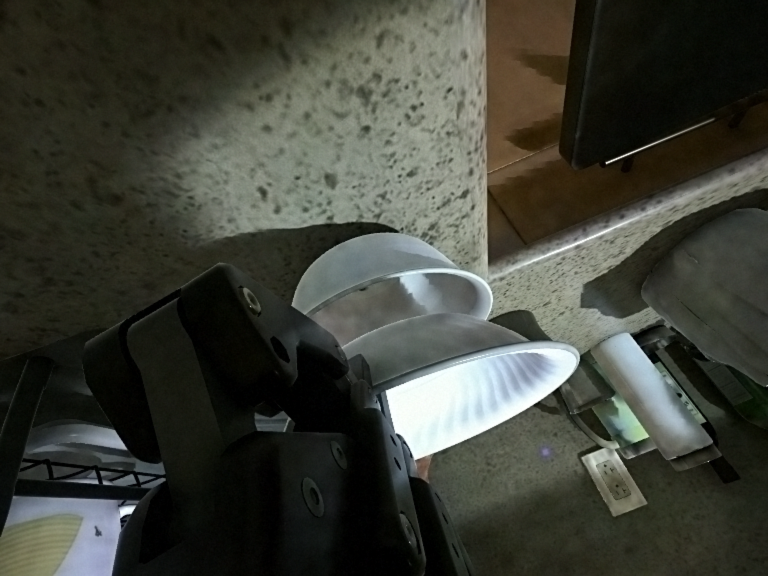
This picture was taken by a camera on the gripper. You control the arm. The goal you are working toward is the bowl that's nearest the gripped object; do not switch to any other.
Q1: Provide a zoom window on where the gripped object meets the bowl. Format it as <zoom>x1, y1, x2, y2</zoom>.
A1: <zoom>130, 106, 600, 576</zoom>
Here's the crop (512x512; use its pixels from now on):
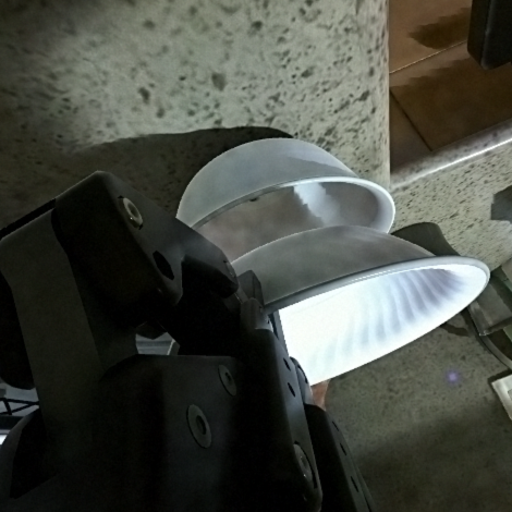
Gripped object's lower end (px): [291, 277]
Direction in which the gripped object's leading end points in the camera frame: [-0.31, -0.79, 0.53]
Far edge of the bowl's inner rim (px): [296, 295]
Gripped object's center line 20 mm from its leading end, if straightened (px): [303, 310]
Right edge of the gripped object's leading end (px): [379, 244]
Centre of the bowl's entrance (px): [282, 257]
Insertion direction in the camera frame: [-0.31, -0.78, 0.54]
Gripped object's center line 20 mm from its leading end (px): [303, 310]
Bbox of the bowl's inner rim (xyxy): [163, 182, 391, 311]
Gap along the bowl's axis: 17.4 mm
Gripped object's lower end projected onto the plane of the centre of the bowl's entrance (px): [282, 251]

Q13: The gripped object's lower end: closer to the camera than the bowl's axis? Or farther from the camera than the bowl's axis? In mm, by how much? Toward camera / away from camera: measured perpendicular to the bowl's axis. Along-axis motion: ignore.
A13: 8.6 mm closer

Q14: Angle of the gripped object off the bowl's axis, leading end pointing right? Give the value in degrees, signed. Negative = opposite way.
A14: 0
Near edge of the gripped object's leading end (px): [276, 236]
